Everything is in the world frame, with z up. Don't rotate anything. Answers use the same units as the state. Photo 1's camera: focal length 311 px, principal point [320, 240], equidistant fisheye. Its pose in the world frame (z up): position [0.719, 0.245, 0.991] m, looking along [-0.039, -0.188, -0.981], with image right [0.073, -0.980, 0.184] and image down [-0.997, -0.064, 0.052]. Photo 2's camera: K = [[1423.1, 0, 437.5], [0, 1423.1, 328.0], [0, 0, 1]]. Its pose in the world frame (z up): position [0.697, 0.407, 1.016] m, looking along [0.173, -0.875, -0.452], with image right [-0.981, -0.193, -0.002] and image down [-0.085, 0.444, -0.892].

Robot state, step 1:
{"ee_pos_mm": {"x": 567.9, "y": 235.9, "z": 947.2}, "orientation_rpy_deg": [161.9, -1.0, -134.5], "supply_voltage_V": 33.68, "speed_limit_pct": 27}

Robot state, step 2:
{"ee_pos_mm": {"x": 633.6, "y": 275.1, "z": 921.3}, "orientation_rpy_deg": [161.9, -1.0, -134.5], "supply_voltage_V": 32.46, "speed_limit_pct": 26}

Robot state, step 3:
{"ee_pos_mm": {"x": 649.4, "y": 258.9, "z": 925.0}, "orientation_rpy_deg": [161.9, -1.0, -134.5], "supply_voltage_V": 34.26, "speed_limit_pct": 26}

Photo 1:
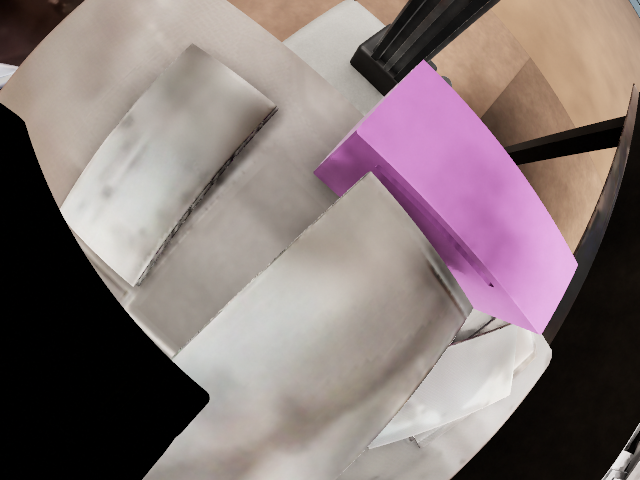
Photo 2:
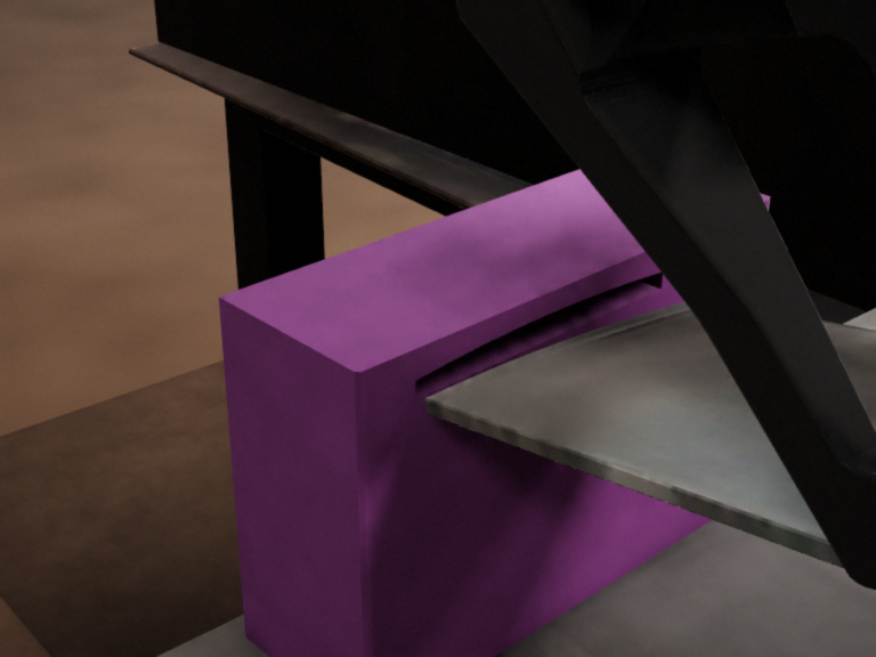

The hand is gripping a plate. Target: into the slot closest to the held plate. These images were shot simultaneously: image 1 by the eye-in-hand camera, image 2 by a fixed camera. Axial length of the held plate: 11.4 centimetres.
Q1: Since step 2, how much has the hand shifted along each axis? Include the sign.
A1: {"x": 15.8, "y": -16.2, "z": 3.7}

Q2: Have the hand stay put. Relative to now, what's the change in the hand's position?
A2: {"x": 0.0, "y": 0.0, "z": 0.0}

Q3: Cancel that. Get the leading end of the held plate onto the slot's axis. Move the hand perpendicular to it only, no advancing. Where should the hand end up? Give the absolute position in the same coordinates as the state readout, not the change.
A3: {"x": 648.6, "y": 257.9, "z": 926.1}
